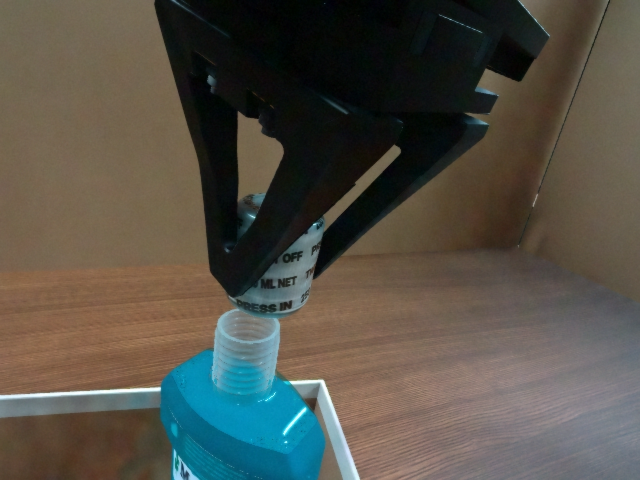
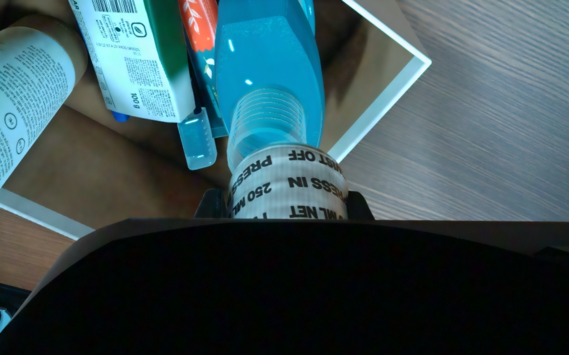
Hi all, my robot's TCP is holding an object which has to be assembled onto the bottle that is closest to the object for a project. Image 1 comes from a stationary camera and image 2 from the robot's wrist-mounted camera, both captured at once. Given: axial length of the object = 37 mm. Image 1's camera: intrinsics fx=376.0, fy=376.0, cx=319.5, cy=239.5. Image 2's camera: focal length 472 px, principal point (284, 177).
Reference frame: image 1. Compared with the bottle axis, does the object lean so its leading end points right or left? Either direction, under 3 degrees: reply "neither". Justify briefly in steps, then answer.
Leading end at (264, 295)
10 mm back along its center line: (269, 272)
If it were straight, that would be at (267, 271)
The difference has a component of 1.8 px right
At about 2.7 px/mm, that's 1.8 / 2.7 = 0.7 mm
Its tail end leans asin(0.7 / 10) = 4° that way, so its leading end points left
Final answer: Left
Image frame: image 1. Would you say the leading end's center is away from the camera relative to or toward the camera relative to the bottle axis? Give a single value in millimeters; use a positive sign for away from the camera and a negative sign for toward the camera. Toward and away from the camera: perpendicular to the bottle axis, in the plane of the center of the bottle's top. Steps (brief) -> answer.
Image 1: leading end at (264, 295), bottle at (249, 324)
Image 2: leading end at (287, 182), bottle at (266, 161)
Let g be the gap along the axis, d the offset away from image 1's camera, and s the offset to the right in image 1
s ≈ 4.6 mm
In image 1 it looks 11.2 mm out along the axis: 0.83 g + 0.56 d - 0.01 s = 11.2
In image 2 it looks 5.5 mm out along the axis: 0.58 g - 0.64 d + 0.51 s = 5.5
Solving: g = 10.5 mm, d = 4.6 mm
Final answer: 4.6
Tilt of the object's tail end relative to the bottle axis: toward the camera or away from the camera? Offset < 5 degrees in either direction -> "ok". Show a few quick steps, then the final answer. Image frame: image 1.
If it were straight, the object would be seen about 60° from end-on
It's seen about 57° from end-on
Its tail end leans 60 - 57 = 3° toward the camera, so its leading end points away from the camera
Final answer: ok
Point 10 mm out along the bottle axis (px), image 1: (251, 301)
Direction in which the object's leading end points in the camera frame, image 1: [-0.23, 0.89, 0.39]
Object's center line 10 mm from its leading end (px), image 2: (288, 207)
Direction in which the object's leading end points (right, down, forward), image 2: [0.00, -0.67, 0.75]
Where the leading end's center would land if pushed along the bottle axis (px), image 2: (288, 160)
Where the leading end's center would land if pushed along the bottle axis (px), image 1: (262, 318)
